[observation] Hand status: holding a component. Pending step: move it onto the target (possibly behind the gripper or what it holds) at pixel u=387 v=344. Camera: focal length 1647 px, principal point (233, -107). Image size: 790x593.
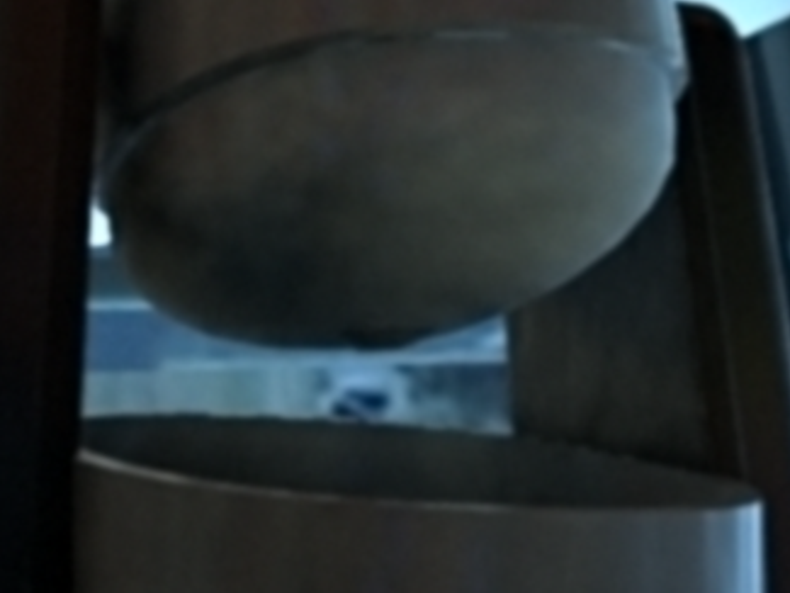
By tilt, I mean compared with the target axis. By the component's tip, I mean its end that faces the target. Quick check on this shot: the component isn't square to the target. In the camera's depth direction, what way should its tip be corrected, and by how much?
Away from the camera, 10.5°

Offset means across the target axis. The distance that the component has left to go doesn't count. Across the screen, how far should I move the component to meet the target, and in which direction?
2 mm to the right

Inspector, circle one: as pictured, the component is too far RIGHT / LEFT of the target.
Left

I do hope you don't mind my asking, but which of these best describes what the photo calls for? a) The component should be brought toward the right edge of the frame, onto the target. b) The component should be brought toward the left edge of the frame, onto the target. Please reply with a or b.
a

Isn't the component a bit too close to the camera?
Yes

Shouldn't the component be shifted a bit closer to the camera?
No

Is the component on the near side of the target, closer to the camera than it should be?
Yes

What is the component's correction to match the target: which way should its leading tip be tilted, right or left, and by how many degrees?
Left, 7.9 degrees

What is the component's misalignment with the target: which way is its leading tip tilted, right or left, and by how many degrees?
Right, 7.9 degrees

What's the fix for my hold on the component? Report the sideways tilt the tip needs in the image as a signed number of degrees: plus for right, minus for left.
-7.9°
